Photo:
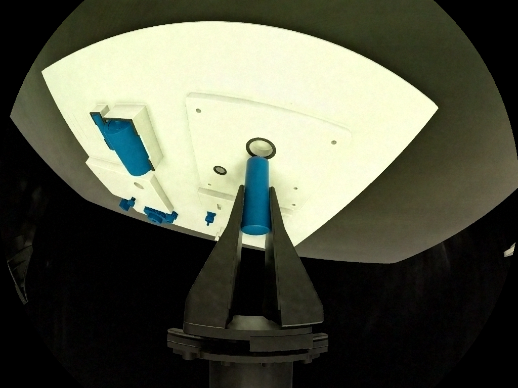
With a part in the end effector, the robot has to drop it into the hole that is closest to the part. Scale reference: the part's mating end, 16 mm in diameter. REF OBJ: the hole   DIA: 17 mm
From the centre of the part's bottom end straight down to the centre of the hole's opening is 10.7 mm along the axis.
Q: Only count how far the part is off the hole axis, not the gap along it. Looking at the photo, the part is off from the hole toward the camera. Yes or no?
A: No

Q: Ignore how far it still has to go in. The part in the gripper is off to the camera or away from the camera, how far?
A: Away from the camera, 3.5 mm.

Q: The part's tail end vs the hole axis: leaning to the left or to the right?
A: Right

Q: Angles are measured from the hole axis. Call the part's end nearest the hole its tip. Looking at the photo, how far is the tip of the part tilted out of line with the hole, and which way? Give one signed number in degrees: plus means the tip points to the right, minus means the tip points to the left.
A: -10°

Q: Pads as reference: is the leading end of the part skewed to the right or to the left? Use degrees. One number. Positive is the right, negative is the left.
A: 0

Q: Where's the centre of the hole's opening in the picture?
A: (260, 149)

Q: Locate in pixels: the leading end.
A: (257, 163)

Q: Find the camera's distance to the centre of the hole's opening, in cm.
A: 13.0 cm

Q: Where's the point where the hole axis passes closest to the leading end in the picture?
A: (257, 160)

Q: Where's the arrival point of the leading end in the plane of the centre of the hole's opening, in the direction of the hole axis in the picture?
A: (260, 152)
